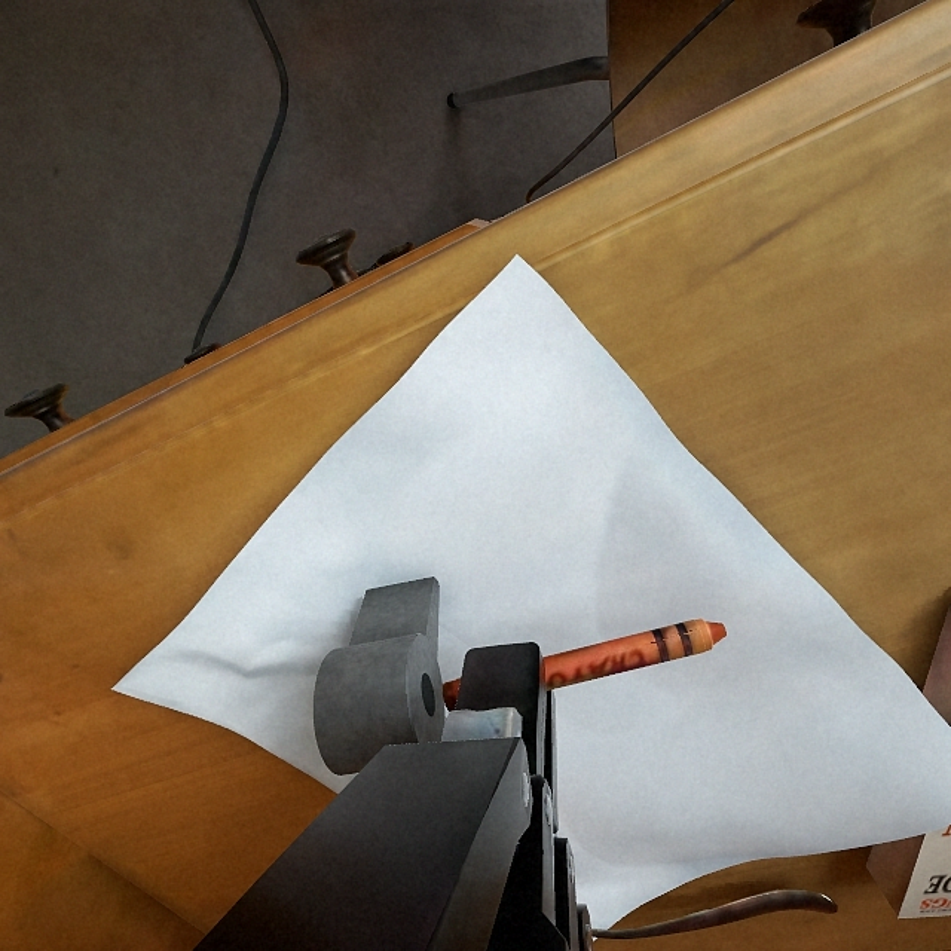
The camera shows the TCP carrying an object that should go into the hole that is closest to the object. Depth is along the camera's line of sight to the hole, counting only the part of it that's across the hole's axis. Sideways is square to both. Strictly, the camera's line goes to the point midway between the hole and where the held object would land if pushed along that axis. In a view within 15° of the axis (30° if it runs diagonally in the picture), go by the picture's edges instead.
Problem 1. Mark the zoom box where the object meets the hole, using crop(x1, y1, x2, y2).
crop(360, 630, 510, 780)
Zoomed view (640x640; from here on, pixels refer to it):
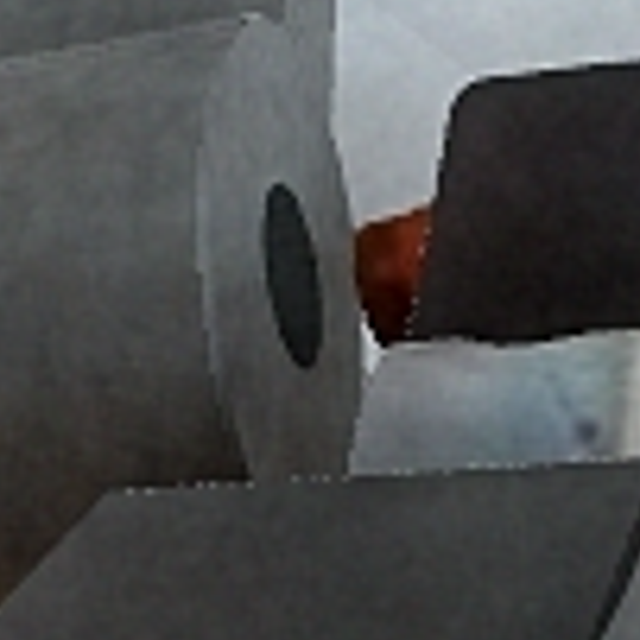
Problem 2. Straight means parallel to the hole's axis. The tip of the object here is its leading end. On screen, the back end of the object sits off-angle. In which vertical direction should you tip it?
Down
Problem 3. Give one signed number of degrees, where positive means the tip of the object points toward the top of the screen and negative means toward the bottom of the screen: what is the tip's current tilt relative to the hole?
-4.2
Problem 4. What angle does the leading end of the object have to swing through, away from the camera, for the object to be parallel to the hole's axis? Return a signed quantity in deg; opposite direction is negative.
+1.3
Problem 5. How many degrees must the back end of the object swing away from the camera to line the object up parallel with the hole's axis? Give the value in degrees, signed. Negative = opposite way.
-1.3
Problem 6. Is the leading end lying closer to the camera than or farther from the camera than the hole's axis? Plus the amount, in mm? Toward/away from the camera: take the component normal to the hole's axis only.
farther, 3.7 mm
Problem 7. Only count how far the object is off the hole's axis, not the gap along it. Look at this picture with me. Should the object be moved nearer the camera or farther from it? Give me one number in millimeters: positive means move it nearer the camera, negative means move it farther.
+3.7 mm
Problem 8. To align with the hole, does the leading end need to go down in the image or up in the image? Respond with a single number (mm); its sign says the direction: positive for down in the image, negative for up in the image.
-1.7
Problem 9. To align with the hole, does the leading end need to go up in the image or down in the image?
up
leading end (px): (370, 291)
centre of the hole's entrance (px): (293, 275)
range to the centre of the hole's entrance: 15.8 cm
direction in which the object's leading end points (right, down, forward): [-0.96, 0.27, 0.09]
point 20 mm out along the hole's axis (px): (584, 227)
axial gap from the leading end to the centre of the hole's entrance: 4.2 mm
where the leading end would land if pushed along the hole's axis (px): (312, 300)
